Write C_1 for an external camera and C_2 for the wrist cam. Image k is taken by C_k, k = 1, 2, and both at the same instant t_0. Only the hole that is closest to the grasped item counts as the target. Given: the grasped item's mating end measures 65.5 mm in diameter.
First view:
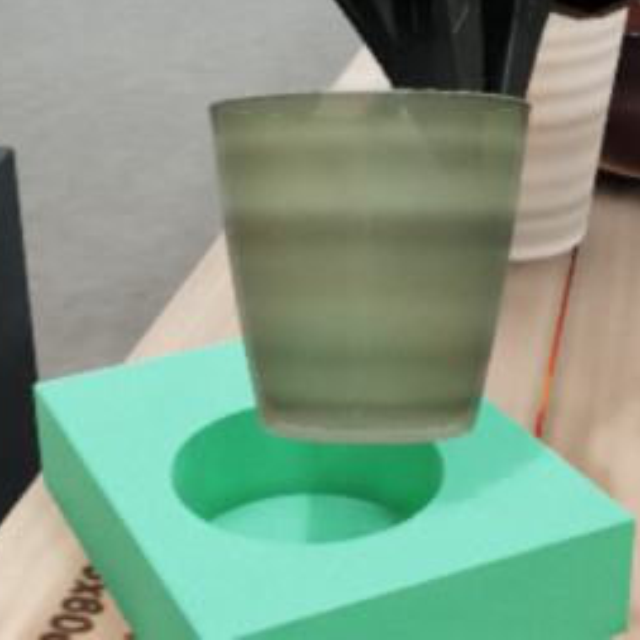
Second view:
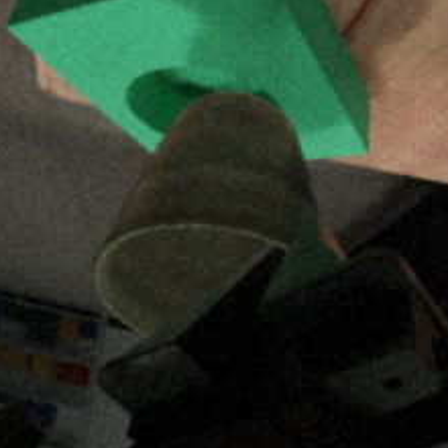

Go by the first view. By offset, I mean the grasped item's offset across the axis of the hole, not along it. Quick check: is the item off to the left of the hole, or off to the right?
It's off to the right.
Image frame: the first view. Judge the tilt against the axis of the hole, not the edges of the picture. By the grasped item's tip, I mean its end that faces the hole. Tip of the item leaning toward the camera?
Yes
